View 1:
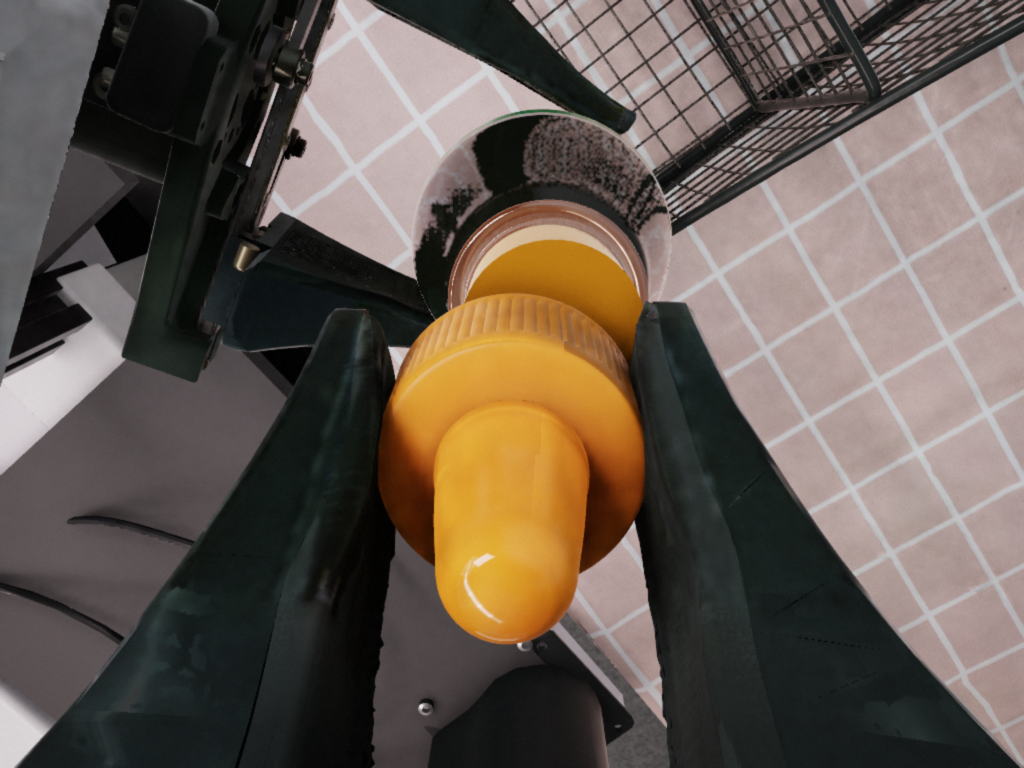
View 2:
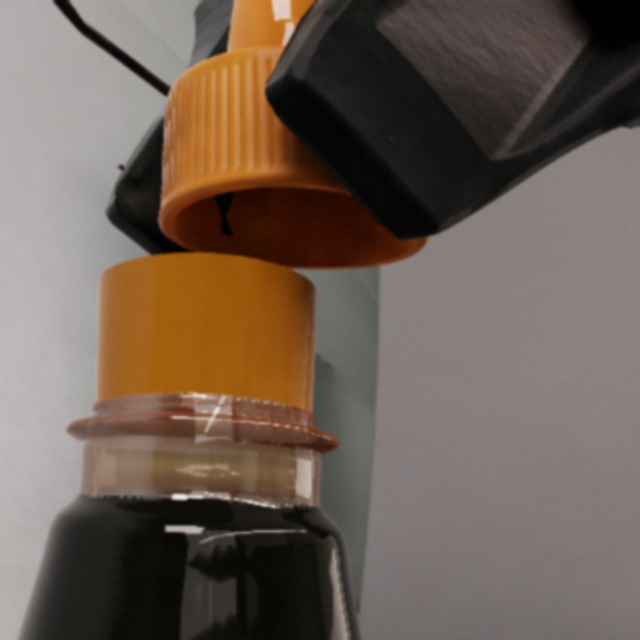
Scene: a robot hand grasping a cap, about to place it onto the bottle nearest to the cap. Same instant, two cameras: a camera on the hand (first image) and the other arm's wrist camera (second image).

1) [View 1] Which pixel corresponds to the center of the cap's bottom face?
[514, 412]

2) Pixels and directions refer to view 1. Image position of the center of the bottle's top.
[552, 333]

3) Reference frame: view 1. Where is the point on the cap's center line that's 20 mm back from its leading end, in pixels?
[510, 473]

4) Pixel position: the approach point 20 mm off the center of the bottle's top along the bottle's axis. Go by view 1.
[558, 378]

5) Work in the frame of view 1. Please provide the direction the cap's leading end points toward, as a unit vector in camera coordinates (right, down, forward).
[0.02, -0.29, 0.96]

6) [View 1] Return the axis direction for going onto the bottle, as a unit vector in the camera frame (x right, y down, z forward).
[0.02, -0.31, 0.95]

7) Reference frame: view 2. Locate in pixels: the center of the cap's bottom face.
[294, 232]

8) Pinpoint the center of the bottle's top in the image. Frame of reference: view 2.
[207, 286]

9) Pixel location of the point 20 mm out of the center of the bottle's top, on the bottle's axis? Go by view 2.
[210, 149]

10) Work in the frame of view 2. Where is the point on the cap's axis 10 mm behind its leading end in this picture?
[293, 164]

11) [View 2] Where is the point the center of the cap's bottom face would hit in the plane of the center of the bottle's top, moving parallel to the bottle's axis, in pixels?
[293, 292]

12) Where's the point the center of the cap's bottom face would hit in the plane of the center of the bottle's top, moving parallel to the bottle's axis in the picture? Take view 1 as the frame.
[515, 392]

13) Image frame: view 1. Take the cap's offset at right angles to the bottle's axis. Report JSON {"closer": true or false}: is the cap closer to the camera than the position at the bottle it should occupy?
{"closer": false}

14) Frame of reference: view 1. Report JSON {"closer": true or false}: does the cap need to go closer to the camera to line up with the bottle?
{"closer": true}

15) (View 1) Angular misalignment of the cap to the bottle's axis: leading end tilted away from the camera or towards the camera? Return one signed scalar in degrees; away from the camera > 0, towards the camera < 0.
+1

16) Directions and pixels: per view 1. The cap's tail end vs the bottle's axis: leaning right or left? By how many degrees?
0°
